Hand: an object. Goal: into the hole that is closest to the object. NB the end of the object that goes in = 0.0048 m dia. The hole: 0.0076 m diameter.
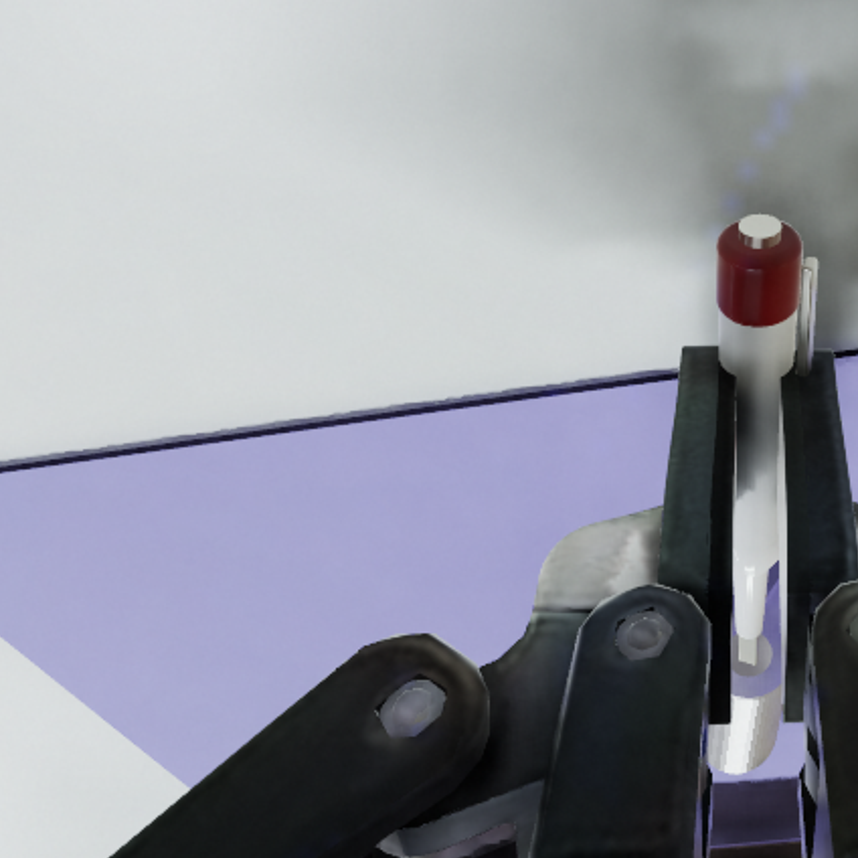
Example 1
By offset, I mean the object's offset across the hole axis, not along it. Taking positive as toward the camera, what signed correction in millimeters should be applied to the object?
-6 mm
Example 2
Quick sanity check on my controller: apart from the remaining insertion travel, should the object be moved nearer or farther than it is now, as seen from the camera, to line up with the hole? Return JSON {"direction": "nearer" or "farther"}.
{"direction": "farther"}
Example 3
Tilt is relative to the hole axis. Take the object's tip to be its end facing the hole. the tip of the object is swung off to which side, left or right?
right
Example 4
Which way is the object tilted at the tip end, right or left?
Right
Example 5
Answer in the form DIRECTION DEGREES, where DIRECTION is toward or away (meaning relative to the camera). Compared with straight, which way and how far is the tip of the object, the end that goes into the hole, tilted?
toward 7
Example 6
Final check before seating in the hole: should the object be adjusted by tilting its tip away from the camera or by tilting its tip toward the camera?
It should be adjusted by tilting its tip 7° away from the camera.
